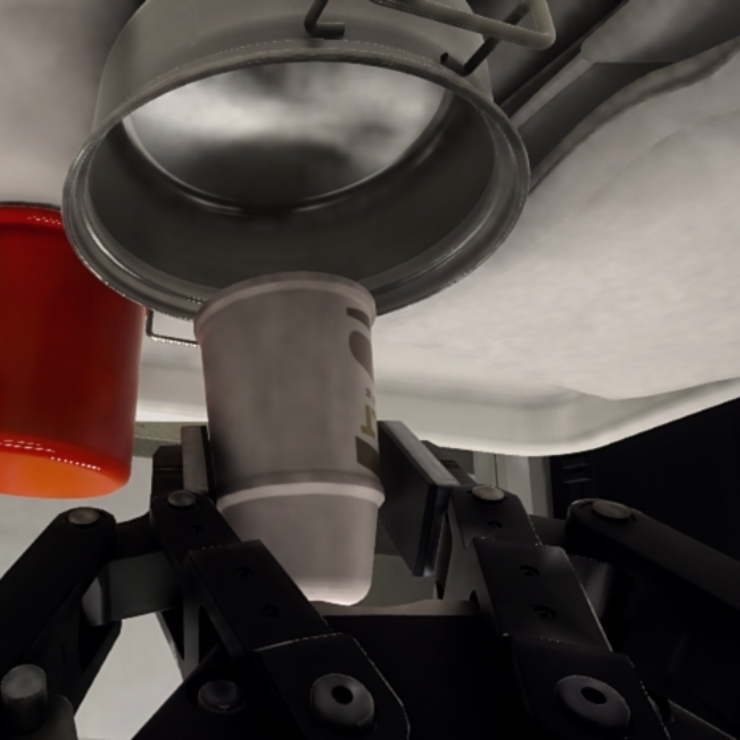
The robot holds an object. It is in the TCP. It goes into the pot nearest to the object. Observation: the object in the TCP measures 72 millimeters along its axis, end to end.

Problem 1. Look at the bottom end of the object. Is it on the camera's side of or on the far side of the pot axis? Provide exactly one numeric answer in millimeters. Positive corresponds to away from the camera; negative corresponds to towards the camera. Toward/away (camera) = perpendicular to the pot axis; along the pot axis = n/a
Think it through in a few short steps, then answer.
Leading end at (281, 319), pot at (276, 235)
Gap along the axis ≈ 8.4 mm
Pushed straight in, it lands at (282, 290)
Its miss has a component of 55.1 px away from the camera
Scale that way ≈ 2.16 px/mm
Offset = 55.1 / 2.16 = 25.5 mm
=> 25.5

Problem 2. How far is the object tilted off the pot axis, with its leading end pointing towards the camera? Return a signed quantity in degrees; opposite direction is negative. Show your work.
If it were straight, the object would be seen about 63° from end-on
It's seen about 61° from end-on
Its rear end leans 63 - 61 = 2° towards the camera, so its leading end points away from the camera
=> -2
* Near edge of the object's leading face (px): (282, 271)
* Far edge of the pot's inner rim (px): (275, 328)
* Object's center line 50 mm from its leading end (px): (297, 508)
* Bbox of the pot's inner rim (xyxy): [68, 64, 519, 328]
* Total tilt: 5°
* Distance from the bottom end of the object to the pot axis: 25.5 mm
